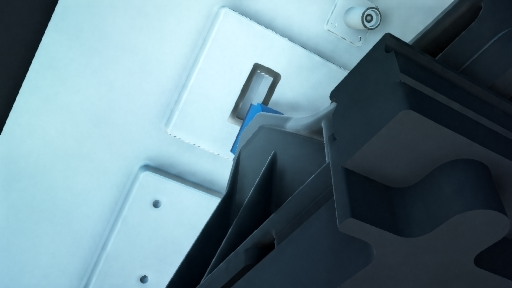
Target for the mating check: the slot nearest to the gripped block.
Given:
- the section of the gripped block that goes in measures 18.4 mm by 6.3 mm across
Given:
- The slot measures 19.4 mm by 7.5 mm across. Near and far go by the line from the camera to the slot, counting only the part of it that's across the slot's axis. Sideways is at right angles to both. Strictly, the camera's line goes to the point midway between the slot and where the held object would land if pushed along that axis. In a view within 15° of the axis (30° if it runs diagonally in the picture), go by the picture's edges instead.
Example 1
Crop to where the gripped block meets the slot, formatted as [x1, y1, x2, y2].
[170, 40, 320, 190]
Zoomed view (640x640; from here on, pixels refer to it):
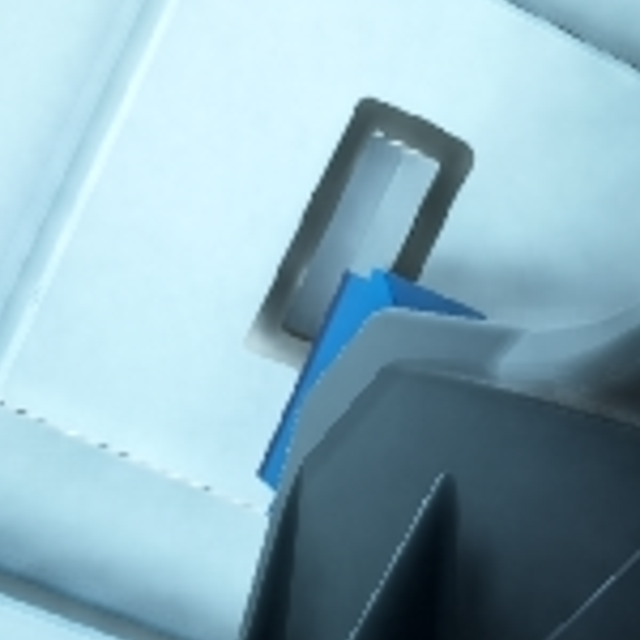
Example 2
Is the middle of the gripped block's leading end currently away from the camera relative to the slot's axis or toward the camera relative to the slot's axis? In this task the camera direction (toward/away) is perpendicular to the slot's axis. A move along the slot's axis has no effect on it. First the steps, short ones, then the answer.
Leading end at (334, 386), slot at (362, 246)
Gap along the axis ≈ 15.0 mm
Pushed straight in, it lands at (283, 351)
Its miss has a component of 14.1 px toward the camera
Scale that way ≈ 10.76 px/mm
Offset = 14.1 / 10.76 = 1.3 mm
So: toward
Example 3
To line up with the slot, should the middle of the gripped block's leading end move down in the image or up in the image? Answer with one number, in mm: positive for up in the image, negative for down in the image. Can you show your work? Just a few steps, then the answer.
Leading end at (334, 386), slot at (362, 246)
Gap along the axis ≈ 15.0 mm
Pushed straight in, it lands at (283, 351)
Its miss has a component of 130.3 px down in the image
Scale that way ≈ 11.42 px/mm
Offset = 130.3 / 11.42 = 11.4 mm
So: 11.4
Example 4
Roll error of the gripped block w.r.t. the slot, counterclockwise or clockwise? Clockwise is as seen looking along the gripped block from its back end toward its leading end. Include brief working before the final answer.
Across its leading end, its midline runs from (289, 488) to (379, 283)
Matched to the slot, that would run from (286, 487) to (382, 284)
So it's rolled about 2° counterclockwise
So: counterclockwise
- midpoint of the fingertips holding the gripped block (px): (411, 379)
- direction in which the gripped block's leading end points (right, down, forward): [-0.30, -0.23, 0.93]
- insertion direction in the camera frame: [-0.31, -0.23, 0.92]
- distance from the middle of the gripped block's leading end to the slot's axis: 11.5 mm
